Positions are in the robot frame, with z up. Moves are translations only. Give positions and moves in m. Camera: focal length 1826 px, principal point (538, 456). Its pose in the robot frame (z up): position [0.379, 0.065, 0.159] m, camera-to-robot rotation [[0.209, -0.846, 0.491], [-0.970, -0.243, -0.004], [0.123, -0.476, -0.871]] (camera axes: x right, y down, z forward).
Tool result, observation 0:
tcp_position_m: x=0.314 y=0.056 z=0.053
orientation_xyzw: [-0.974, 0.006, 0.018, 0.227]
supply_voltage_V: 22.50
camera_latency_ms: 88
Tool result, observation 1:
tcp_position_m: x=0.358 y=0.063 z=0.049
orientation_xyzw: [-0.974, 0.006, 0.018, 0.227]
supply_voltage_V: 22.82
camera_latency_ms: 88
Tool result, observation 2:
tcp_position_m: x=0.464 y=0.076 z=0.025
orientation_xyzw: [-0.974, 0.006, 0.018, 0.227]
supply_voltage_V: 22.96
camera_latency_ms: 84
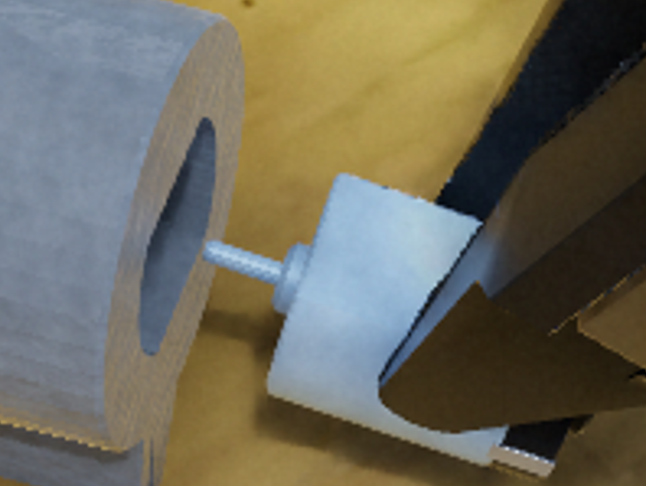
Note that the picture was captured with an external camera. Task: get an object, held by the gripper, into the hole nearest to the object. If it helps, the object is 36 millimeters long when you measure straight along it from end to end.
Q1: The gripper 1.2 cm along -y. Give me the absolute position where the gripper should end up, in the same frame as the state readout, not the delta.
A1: x=0.464 y=0.064 z=0.025
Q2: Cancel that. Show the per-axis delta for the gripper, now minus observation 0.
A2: x=0.150 y=0.020 z=-0.028
